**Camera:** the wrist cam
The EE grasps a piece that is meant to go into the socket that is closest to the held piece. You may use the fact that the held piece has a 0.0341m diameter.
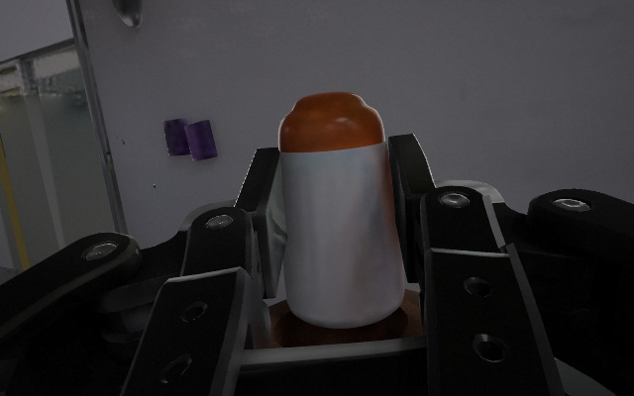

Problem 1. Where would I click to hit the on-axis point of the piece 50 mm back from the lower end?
(330, 132)

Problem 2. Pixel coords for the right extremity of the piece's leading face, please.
(400, 299)

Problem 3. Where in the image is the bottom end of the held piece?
(346, 304)

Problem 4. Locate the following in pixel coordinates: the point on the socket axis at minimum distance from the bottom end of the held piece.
(338, 311)

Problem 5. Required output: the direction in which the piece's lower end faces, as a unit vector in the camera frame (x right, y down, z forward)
[0.10, 0.97, 0.21]

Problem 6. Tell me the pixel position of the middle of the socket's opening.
(340, 322)

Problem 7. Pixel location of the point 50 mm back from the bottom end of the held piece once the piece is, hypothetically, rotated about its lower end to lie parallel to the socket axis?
(327, 132)

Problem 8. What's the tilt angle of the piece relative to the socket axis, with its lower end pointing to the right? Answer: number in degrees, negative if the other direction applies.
-1

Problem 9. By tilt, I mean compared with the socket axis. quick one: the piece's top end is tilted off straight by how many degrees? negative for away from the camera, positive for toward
+3°

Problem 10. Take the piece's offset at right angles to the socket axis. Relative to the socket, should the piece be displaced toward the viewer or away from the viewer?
Toward the viewer

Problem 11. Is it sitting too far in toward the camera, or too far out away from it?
Too far out away from it

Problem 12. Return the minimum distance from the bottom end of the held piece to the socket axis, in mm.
5.1 mm
